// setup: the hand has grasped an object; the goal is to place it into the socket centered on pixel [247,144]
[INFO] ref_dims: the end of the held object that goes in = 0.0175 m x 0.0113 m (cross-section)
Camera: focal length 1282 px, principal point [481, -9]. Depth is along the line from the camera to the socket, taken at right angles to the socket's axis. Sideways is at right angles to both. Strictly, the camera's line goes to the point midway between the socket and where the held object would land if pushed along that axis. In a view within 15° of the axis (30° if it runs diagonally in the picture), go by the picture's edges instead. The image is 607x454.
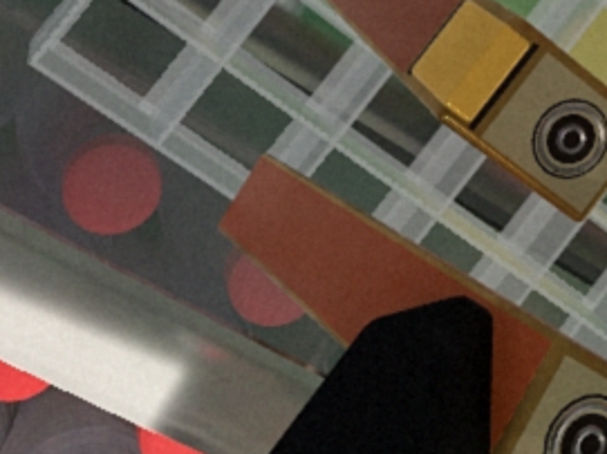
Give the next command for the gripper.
Tilt the object's rear end 10 deg to the left and 5 deg away from the viewer, pivoting on its leading end. Turn it 3 deg clockwise, as seen from its rear end. Shift the object 1.6 mm to the left and 8.3 mm toward the viewer. Then push it straight in.

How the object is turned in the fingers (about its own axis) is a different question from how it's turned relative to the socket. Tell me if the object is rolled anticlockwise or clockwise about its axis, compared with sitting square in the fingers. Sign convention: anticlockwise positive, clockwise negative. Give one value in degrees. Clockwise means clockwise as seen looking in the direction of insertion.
1
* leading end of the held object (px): [294, 220]
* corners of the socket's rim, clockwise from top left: [222, 67], [329, 143], [270, 218], [161, 145]
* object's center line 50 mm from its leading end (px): [444, 332]
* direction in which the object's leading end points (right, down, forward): [-0.42, -0.05, 0.91]
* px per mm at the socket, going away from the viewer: 7.0
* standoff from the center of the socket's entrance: 11.3 mm
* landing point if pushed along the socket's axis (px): [280, 191]
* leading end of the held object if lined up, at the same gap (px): [258, 171]
